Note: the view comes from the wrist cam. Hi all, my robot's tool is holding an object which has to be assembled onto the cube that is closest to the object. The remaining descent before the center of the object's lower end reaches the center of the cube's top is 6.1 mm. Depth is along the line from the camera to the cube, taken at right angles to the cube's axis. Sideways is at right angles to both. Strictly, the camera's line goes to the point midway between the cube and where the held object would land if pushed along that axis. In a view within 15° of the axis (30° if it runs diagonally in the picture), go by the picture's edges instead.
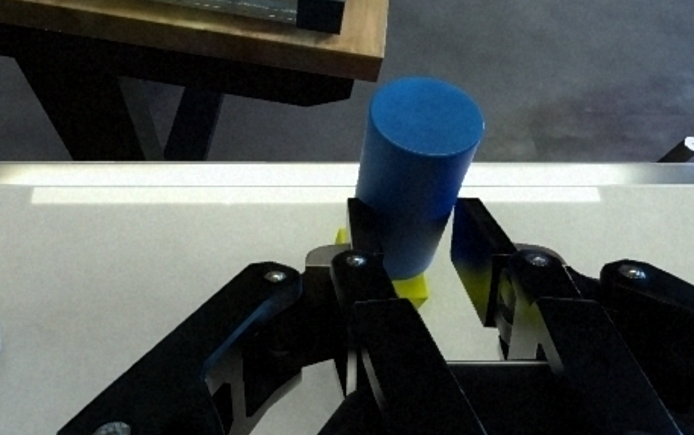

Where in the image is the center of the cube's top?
(383, 261)

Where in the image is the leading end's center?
(391, 242)

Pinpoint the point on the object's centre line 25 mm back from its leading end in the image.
(404, 198)

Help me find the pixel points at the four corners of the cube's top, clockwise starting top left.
(338, 227), (414, 222), (430, 298), (349, 305)

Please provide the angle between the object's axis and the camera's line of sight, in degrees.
35°

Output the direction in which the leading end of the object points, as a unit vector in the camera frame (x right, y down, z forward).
[-0.07, 0.65, 0.76]

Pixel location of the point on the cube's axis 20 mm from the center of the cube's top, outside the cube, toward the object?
(395, 239)

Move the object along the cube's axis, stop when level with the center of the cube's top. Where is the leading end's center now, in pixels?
(387, 249)

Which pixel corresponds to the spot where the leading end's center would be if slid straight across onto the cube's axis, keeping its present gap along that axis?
(386, 255)

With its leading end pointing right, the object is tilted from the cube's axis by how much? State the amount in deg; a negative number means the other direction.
6

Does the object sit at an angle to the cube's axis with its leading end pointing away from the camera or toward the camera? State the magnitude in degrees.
Toward, 8°

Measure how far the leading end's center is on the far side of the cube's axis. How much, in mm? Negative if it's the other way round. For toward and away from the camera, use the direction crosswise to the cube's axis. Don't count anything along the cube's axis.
5.1

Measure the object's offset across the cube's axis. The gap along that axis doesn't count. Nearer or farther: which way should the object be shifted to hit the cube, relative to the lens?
Nearer
